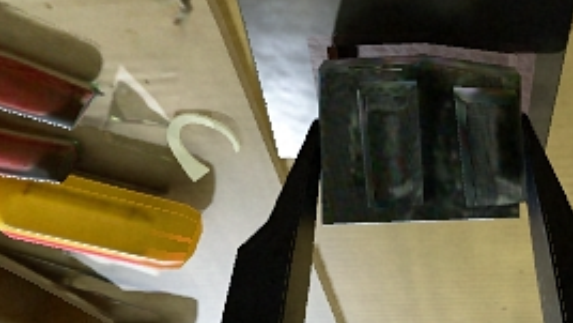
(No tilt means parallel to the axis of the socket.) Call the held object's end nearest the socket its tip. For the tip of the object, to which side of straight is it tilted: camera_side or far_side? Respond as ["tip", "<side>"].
["tip", "far_side"]
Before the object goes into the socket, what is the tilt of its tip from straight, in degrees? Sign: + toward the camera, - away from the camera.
-31°
